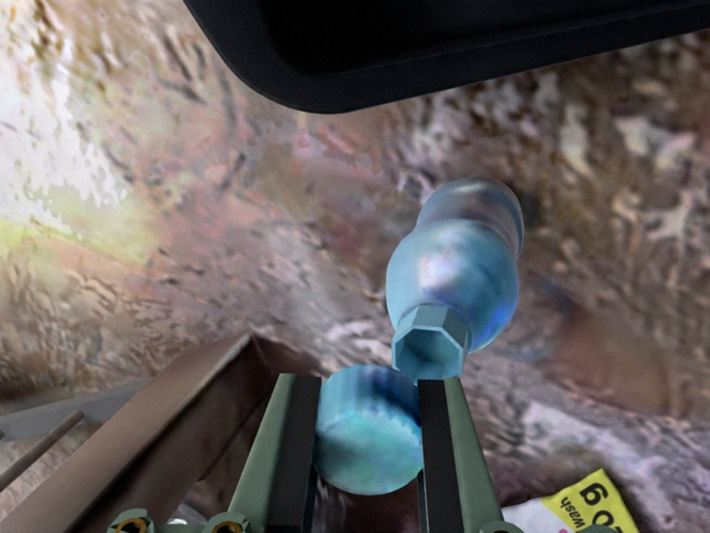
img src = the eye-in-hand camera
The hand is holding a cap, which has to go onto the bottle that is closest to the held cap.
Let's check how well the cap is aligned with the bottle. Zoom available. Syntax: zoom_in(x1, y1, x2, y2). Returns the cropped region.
zoom_in(300, 250, 530, 480)
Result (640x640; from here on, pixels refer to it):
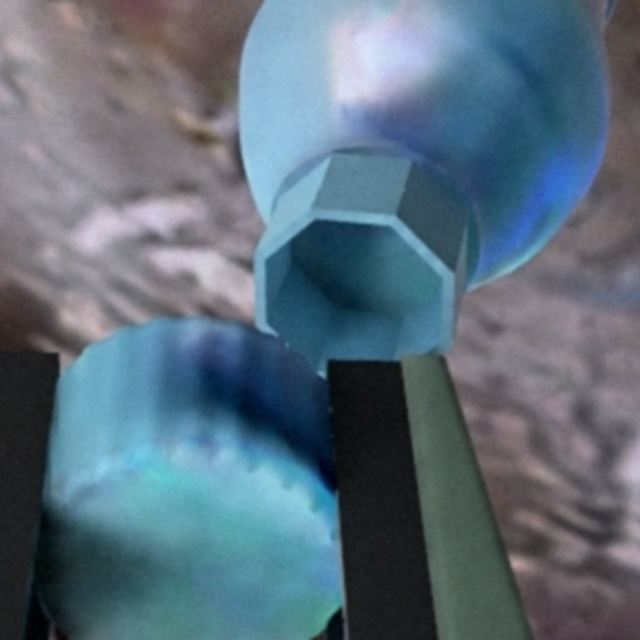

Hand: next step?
Tilt the cap's back end 14° to the left and 3° nearer to the camera, pivoting on its leading end. Shift the cap 12 mm to the right. Then slide it straight on.

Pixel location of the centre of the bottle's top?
x=352, y=300

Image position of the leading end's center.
x=192, y=434

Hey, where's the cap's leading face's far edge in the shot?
x=153, y=540

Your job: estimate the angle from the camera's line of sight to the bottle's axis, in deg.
32°

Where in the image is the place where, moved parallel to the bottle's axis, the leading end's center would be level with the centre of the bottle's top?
x=267, y=262
